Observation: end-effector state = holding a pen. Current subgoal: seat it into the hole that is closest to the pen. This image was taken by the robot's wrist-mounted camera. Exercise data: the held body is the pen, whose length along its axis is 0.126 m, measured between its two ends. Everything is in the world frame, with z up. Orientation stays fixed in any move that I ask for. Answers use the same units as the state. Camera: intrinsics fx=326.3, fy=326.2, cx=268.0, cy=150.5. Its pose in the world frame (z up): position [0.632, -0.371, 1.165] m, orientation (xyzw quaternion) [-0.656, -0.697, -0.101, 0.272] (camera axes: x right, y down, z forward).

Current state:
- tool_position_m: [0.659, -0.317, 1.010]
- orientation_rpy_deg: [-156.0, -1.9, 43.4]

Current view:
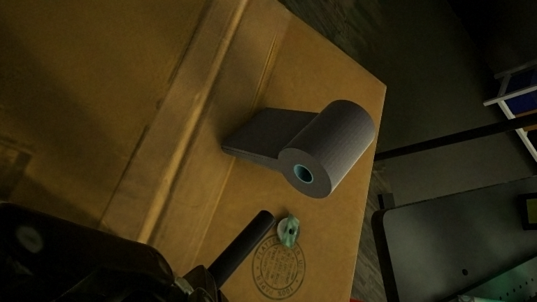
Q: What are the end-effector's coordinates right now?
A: [0.659, -0.317, 1.010]

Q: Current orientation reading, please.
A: [-156.0, -1.9, 43.4]

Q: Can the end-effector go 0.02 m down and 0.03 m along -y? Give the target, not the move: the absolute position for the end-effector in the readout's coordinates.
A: [0.659, -0.347, 0.990]
